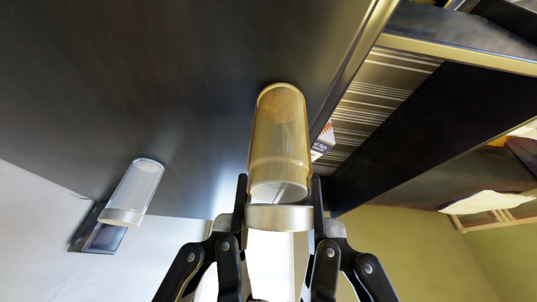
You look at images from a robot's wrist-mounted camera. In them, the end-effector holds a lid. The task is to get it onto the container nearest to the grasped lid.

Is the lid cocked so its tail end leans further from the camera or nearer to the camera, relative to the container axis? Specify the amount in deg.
Further, 19°

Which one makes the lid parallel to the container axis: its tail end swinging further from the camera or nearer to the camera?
Nearer

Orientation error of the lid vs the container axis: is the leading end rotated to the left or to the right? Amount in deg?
0°

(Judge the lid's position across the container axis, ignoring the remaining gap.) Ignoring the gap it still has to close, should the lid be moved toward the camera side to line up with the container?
Yes

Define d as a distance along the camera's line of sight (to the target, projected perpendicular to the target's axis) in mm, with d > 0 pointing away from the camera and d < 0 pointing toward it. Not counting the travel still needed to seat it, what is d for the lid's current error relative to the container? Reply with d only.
11.4
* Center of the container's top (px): (278, 177)
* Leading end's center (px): (278, 204)
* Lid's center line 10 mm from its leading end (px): (278, 220)
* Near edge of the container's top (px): (279, 159)
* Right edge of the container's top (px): (311, 178)
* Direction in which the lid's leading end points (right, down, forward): [0.03, -0.96, 0.28]

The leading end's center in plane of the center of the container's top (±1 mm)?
No
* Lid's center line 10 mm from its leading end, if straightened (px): (278, 220)
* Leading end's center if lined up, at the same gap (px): (278, 198)
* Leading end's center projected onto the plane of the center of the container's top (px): (279, 184)
